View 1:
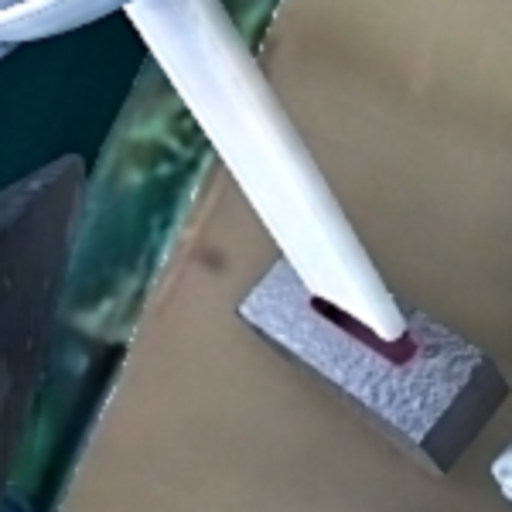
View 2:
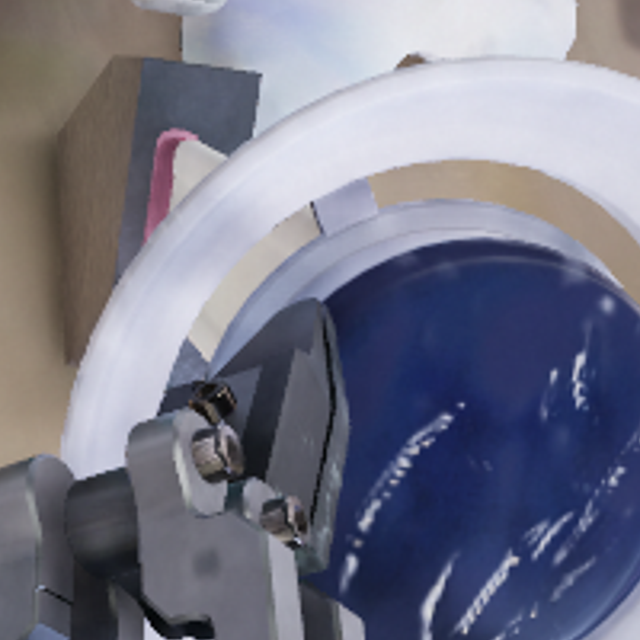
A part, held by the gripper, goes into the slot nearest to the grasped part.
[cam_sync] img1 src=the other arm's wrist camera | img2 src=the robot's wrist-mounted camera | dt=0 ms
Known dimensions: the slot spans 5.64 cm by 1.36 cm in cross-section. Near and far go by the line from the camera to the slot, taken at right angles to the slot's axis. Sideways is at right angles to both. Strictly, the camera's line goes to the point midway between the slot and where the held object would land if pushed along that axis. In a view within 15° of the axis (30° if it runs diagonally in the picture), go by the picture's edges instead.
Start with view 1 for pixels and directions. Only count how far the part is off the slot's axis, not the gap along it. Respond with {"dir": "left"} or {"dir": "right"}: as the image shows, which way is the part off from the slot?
{"dir": "right"}
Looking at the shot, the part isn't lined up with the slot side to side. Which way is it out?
Right
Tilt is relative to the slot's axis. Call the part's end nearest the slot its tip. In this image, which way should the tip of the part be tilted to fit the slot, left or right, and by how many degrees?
Right, 5 degrees
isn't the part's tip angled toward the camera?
yes
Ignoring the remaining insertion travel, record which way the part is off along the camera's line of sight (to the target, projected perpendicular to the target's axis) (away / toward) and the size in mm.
Toward, 2 mm
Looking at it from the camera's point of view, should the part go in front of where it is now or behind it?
behind
